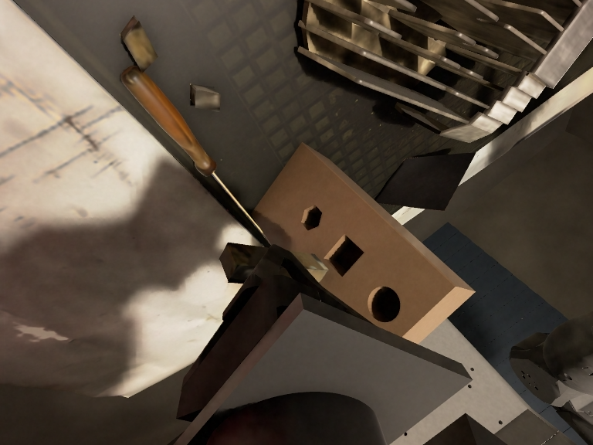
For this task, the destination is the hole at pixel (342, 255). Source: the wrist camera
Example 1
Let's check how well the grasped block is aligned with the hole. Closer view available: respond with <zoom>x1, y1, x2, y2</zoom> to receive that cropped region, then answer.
<zoom>180, 180, 400, 400</zoom>
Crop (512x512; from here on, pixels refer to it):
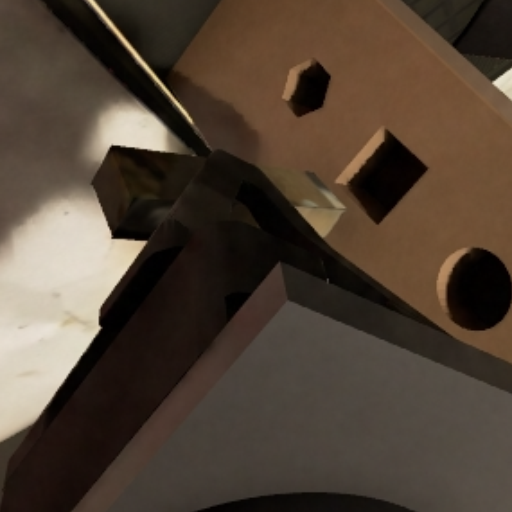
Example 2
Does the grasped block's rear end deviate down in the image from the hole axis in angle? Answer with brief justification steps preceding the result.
Leading end at x=313, y=214
50 mm back along its center line: x=177, y=200
If it were straight, that would be at x=186, y=190
The difference has a component of 11.3 px down in the image
At about 4.17 px/mm, that's 11.3 / 4.17 = 2.7 mm
Its rear end leans asin(2.7 / 50) = 3° that way, so its leading end points up in the image
Answer: Yes
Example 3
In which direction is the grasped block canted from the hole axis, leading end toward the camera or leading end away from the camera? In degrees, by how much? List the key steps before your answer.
If it were straight, the grasped block would be seen about 38° from end-on
It's seen about 42° from end-on
Its rear end leans 42 - 38 = 4° away from the camera, so its leading end points toward the camera
Answer: 4° toward
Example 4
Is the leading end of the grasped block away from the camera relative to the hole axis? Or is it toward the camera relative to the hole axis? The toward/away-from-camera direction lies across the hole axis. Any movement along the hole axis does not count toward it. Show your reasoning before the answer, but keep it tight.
Leading end at x=313, y=214, hole at x=379, y=175
Gap along the axis ≈ 10.9 mm
Pushed straight in, it lands at x=336, y=218
Its miss has a component of 33.6 px away from the camera
Scale that way ≈ 2.78 px/mm
Offset = 33.6 / 2.78 = 12.1 mm
Answer: Away
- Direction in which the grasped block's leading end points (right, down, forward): [0.70, 0.18, 0.69]
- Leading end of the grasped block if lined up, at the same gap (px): x=358, y=169
